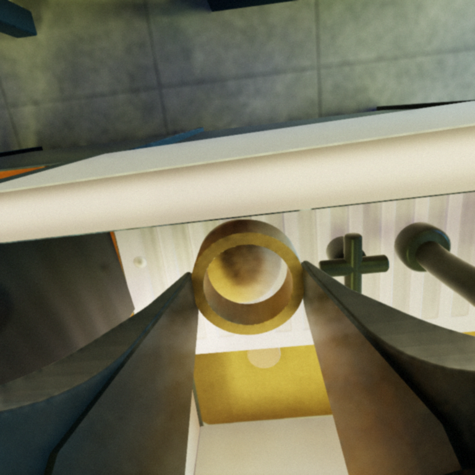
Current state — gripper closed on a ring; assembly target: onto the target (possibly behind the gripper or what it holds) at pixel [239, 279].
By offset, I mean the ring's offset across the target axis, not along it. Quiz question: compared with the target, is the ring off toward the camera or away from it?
Toward it
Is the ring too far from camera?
No
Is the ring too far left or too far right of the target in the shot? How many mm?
Right, 3.3 mm
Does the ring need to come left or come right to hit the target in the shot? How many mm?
Left, 3.3 mm
